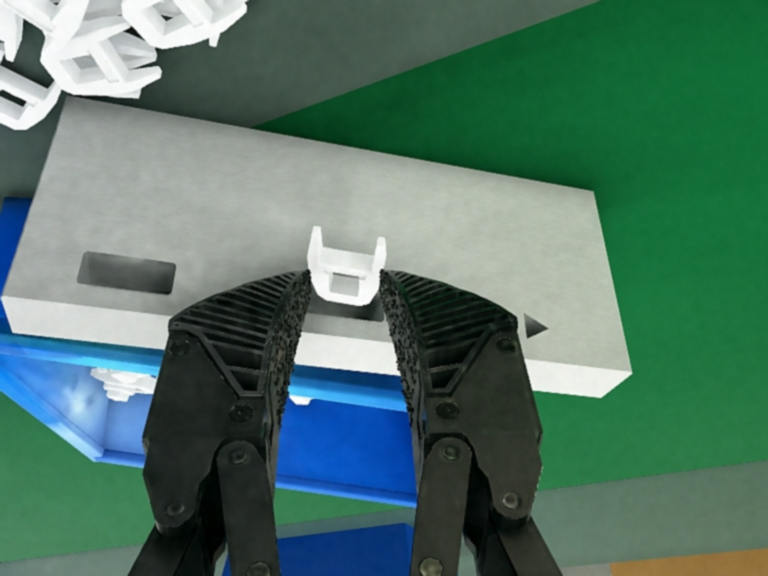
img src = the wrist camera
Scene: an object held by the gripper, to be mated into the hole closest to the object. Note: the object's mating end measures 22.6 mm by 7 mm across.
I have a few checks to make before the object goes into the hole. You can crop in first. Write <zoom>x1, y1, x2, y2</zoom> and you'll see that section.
<zoom>240, 200, 420, 380</zoom>
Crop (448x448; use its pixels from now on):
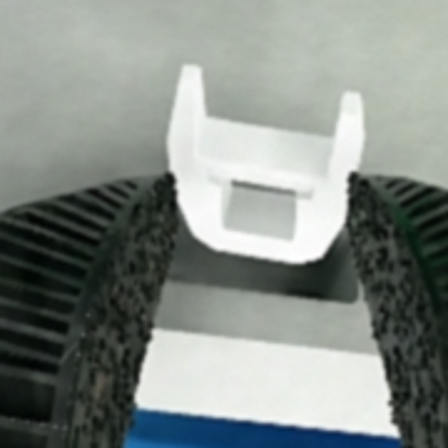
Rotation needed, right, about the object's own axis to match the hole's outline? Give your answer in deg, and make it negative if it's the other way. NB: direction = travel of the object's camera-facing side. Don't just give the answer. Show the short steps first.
Across its leading end, its midline runs from [206, 227] to [316, 246]
Matched to the hole, that would run from [205, 235] to [317, 238]
So it's rolled about 9° left
Answer: 9
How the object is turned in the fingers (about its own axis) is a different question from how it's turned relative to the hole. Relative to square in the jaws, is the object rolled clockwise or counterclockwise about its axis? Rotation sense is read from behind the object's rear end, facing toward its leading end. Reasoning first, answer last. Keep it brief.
Across its leading end, its midline runs from [206, 227] to [316, 246]
Square in the fingers, that would run from [205, 236] to [317, 237]
So it's rolled about 11° clockwise
Answer: clockwise
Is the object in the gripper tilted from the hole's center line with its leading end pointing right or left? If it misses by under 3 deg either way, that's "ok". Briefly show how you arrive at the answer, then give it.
Leading end at [261, 237]
20 mm back along its center line: [265, 148]
If it were straight, that would be at [297, 152]
The difference has a component of 31.1 px left
At about 8.33 px/mm, that's 31.1 / 8.33 = 3.7 mm
Its rear end leans asin(3.7 / 20) = 11° that way, so its leading end points right
Answer: right
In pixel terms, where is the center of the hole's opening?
[257, 252]
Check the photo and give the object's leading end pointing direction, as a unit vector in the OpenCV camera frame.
[-0.07, 0.54, 0.84]
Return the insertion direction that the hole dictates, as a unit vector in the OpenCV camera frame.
[-0.26, 0.52, 0.81]
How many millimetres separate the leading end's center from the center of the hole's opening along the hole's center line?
4.3 mm
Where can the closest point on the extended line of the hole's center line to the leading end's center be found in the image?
[264, 236]
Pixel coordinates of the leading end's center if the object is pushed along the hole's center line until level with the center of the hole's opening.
[254, 253]
